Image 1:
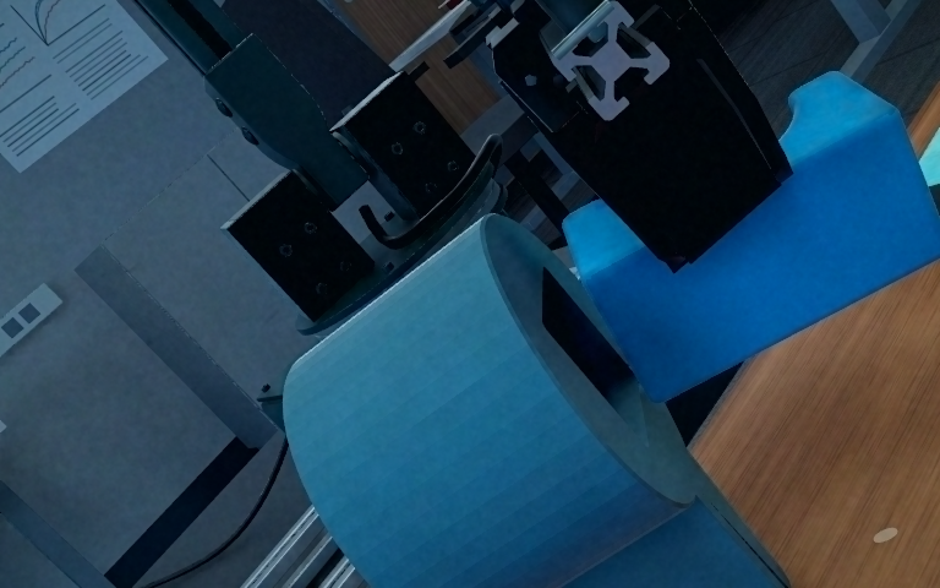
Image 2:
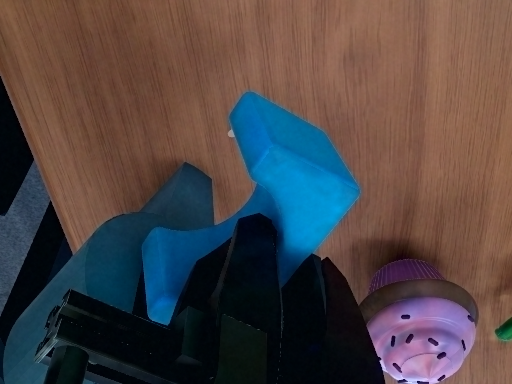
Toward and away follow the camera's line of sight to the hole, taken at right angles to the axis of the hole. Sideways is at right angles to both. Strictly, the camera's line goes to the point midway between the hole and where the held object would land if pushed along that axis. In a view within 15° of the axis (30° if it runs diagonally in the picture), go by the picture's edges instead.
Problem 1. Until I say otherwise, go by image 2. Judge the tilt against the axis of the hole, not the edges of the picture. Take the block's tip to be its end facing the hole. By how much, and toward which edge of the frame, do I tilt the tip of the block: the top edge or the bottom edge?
9° toward the top edge

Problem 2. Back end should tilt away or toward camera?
toward

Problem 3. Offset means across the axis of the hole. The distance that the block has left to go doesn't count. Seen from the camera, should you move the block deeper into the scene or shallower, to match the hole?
Deeper

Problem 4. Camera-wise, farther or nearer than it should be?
Nearer

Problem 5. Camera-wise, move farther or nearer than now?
Farther

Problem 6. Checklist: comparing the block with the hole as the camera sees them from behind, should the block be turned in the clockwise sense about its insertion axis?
Yes

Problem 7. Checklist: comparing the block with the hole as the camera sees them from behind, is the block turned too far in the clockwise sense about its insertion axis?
No

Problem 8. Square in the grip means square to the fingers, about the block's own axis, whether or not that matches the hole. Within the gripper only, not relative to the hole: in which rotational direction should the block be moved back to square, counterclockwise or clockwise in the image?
Clockwise

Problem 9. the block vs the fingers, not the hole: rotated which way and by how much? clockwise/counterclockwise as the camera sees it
counterclockwise, 7°
